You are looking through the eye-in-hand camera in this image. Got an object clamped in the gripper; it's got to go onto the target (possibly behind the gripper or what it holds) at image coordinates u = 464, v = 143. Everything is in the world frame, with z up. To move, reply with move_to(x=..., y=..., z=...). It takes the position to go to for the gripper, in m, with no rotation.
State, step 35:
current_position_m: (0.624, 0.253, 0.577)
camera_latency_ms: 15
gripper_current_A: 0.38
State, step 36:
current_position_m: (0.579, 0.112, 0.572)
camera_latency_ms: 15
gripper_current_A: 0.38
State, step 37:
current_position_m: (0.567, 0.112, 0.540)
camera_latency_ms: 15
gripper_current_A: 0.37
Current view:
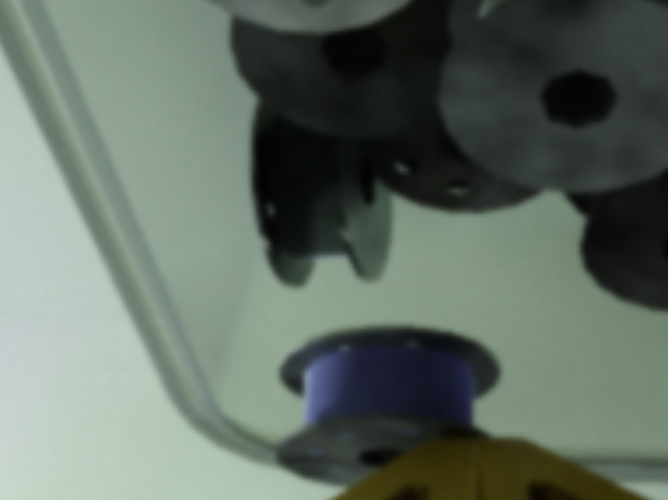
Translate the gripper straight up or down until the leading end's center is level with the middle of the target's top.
move_to(x=0.567, y=0.112, z=0.517)
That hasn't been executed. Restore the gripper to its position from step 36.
move_to(x=0.579, y=0.112, z=0.572)
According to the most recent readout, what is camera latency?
15 ms
